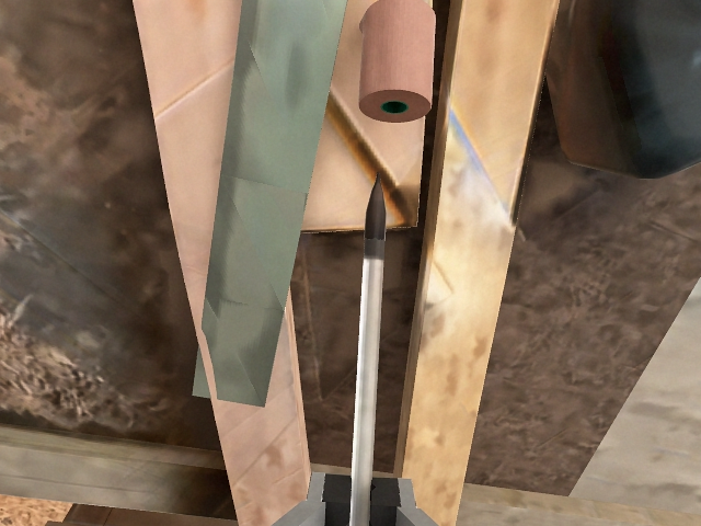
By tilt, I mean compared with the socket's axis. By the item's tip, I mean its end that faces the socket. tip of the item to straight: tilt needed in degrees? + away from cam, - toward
+3°
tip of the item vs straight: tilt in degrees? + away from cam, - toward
-3°
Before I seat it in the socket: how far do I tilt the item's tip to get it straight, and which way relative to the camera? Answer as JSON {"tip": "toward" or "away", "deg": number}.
{"tip": "away", "deg": 3}
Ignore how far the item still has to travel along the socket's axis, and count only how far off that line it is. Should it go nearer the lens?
Yes
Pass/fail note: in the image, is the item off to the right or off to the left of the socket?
Off to the left
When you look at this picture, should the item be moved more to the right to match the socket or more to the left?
right
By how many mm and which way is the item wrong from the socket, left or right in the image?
4.5 mm left
